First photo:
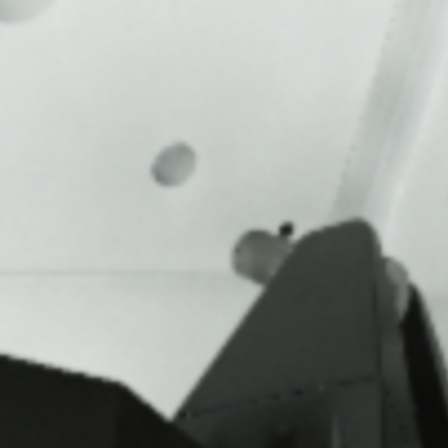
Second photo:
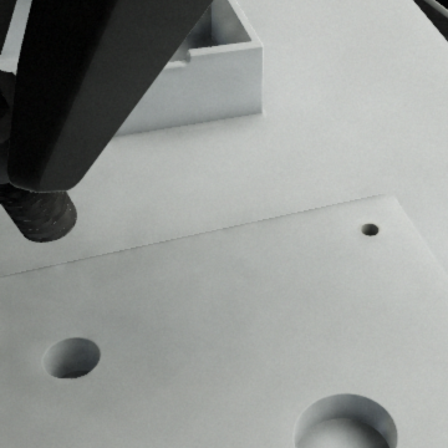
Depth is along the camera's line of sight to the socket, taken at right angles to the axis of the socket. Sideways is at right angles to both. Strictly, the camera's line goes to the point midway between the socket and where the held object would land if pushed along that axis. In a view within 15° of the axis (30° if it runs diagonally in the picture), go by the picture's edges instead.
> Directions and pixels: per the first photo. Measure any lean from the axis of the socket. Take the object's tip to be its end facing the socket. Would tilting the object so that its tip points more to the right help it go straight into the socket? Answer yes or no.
yes

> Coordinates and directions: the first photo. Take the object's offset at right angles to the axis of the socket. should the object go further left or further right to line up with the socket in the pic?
further right

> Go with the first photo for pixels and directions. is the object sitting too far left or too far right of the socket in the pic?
too far left
